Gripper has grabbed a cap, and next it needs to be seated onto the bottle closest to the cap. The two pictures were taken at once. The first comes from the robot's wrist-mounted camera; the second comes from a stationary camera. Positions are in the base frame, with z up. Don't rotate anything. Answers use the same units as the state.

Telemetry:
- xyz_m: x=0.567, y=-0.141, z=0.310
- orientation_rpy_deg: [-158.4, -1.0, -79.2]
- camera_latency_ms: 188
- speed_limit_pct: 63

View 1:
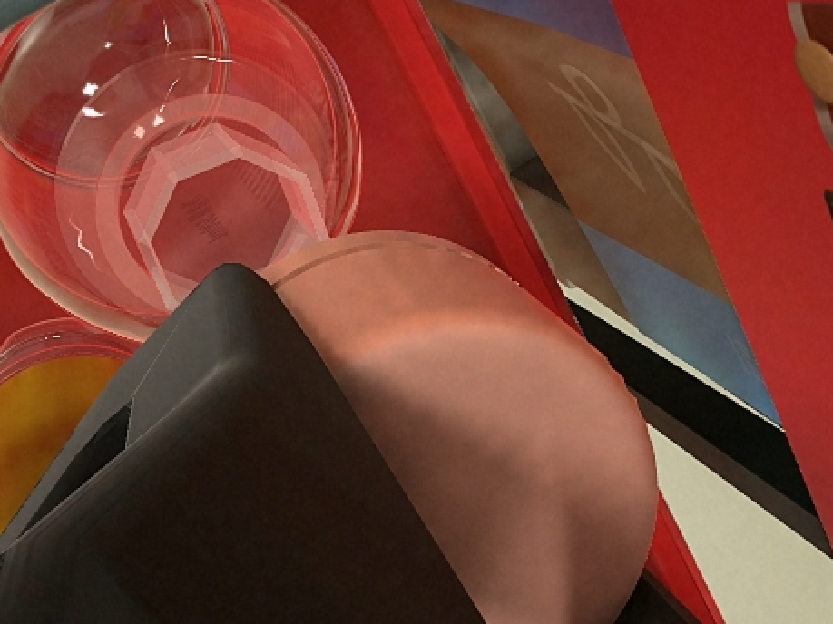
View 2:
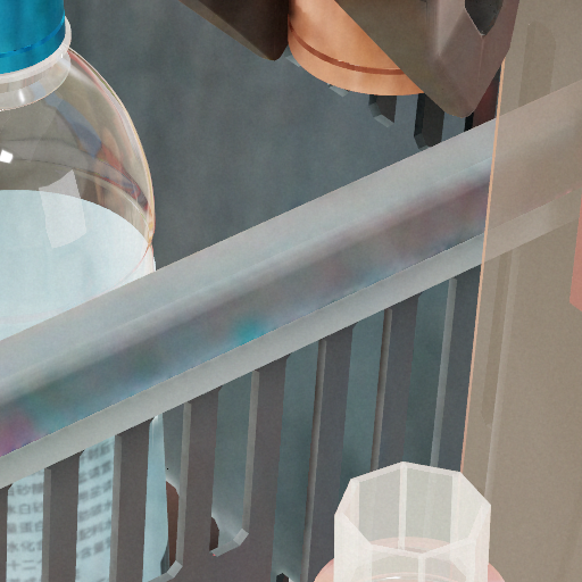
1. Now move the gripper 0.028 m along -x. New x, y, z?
x=0.539, y=-0.141, z=0.310
